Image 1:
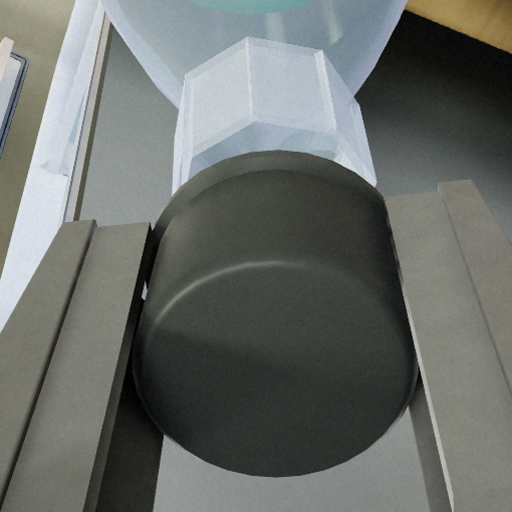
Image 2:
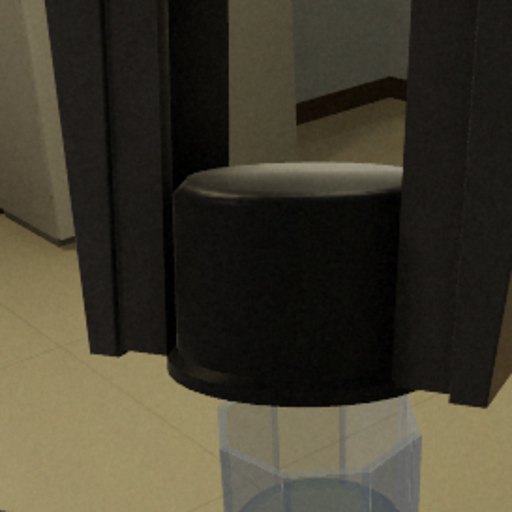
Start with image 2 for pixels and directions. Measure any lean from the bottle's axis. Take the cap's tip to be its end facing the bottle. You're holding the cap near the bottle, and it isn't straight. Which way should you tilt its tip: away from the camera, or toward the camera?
away
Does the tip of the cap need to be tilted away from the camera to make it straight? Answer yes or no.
yes
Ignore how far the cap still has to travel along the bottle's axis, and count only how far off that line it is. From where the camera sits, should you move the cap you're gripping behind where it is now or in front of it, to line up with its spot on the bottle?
Behind
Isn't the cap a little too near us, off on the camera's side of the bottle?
Yes
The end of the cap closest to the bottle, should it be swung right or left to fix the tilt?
It should be swung right.
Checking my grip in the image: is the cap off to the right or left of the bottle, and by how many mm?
Left, 1.9 mm
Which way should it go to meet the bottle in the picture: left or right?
Right
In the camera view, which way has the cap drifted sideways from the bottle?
To the left
